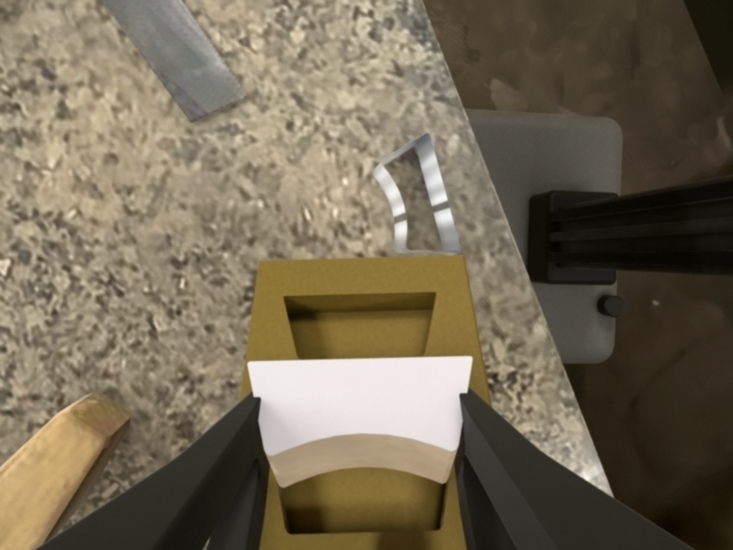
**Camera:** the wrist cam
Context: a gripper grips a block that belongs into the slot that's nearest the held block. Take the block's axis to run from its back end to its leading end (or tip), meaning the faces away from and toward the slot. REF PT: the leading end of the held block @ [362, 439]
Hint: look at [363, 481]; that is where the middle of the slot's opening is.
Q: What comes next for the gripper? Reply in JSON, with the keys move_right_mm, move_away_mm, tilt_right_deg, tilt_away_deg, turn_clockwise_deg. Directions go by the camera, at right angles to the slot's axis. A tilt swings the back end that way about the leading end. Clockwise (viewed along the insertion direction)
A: {"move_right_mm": -0.4, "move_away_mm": -0.8, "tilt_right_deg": 0, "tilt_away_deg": -2, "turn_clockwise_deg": 0}
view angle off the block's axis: 23 degrees
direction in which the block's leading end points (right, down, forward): [0.01, 0.65, 0.76]
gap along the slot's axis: 28 mm
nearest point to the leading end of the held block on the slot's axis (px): [360, 443]
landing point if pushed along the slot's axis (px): [364, 478]
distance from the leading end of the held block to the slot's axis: 1 mm
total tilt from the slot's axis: 2 degrees
